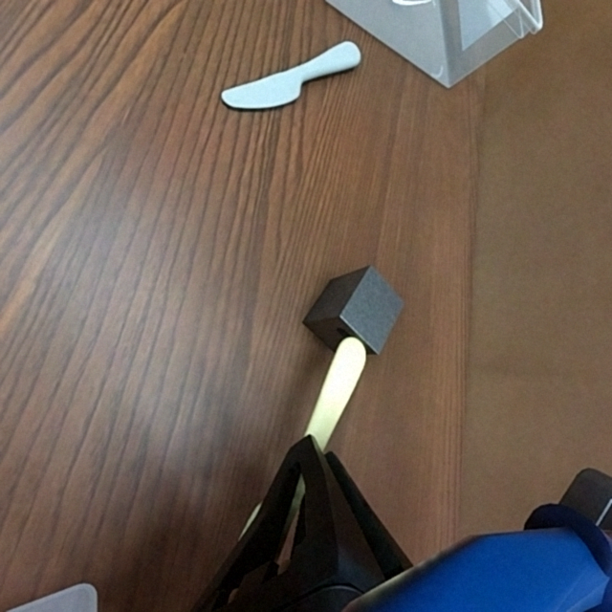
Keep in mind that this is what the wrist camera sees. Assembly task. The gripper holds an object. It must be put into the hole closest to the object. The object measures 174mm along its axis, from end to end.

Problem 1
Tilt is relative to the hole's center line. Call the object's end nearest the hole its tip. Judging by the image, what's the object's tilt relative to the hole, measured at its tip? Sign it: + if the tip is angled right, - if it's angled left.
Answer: -4°

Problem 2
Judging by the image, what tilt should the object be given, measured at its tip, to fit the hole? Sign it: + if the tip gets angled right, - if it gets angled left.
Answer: 4°

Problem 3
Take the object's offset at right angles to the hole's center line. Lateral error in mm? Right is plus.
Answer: 5.7 mm

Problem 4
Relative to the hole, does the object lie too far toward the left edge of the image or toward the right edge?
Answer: It lies too far toward the right edge.

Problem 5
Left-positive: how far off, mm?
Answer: -5.7 mm

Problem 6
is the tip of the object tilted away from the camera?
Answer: yes

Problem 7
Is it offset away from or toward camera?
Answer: Toward

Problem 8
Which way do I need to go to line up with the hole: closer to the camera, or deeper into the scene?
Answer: Deeper into the scene.

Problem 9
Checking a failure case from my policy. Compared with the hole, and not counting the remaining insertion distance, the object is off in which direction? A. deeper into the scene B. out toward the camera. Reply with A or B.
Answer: B
